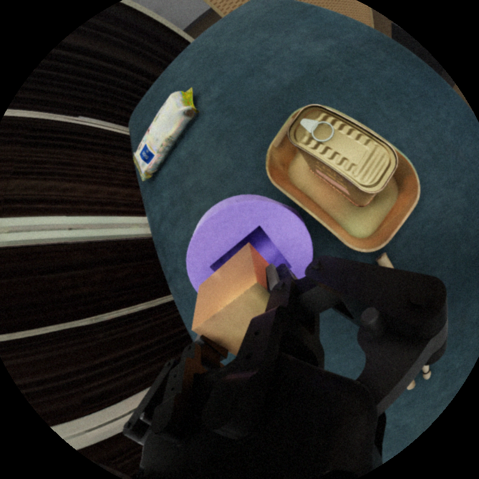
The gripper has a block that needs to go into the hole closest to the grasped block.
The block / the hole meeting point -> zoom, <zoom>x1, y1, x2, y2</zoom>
<zoom>120, 180, 280, 340</zoom>
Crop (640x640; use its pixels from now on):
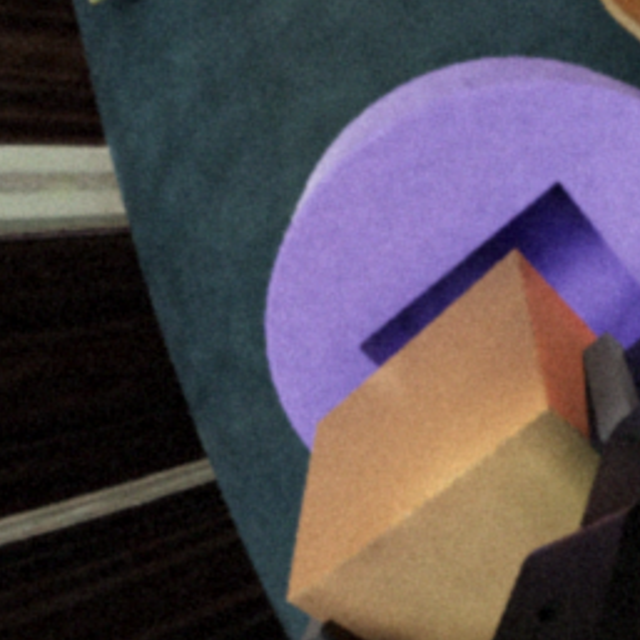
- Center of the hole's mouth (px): (530, 347)
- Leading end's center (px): (497, 418)
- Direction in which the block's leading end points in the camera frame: [-0.08, -0.34, 0.94]
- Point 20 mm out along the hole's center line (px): (545, 396)
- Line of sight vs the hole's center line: 31.7°
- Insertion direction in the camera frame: [-0.09, -0.37, 0.92]
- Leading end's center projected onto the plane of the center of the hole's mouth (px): (486, 360)
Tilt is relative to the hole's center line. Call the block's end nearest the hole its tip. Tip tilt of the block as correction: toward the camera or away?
As correction, the tip should be tilted 1.9° toward the camera.
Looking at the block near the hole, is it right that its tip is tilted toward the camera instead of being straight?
No
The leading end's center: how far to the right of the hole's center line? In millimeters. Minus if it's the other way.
-10.5
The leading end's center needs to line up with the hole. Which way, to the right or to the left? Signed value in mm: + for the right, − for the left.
10.5
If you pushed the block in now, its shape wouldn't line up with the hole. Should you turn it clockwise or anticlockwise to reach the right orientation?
Turn it clockwise.
